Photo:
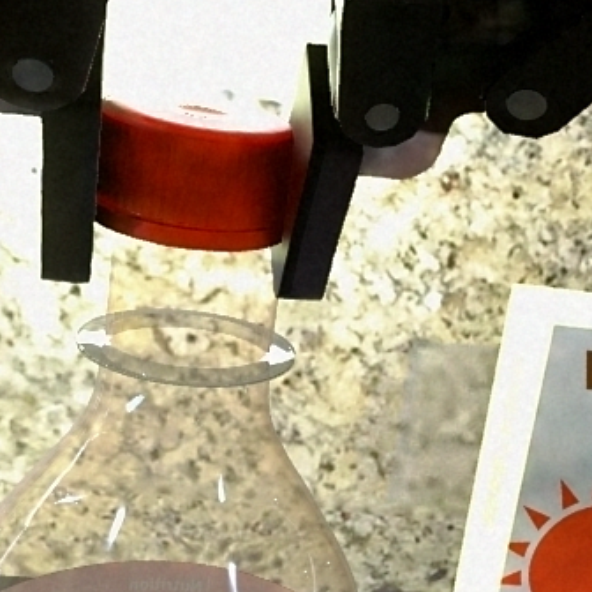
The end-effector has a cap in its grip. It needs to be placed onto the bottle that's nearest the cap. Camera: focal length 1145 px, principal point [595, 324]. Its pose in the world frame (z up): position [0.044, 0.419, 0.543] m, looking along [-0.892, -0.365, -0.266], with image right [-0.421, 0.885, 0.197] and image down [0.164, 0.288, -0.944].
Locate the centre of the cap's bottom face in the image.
[189, 220]
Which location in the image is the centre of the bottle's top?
[190, 339]
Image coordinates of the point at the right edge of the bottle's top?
[296, 349]
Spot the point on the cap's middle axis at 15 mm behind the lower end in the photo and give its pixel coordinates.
[200, 124]
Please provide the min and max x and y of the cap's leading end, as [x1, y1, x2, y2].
[85, 191, 287, 251]
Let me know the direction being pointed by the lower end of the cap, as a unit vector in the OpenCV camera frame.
[-0.22, 0.92, 0.31]
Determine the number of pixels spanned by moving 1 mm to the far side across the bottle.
2.1
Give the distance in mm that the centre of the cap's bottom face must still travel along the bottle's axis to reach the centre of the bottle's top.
19 mm
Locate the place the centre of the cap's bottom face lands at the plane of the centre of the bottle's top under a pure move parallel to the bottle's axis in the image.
[176, 338]
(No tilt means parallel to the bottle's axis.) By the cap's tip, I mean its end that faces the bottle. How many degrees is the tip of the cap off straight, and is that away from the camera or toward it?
3°, away from the camera
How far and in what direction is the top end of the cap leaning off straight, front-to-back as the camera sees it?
3° toward the camera
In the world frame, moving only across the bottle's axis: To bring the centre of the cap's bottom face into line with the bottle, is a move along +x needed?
no
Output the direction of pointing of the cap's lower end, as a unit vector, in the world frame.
[-0.03, -0.04, -1.00]
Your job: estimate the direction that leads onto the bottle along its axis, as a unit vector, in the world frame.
[0.00, 0.00, -1.00]
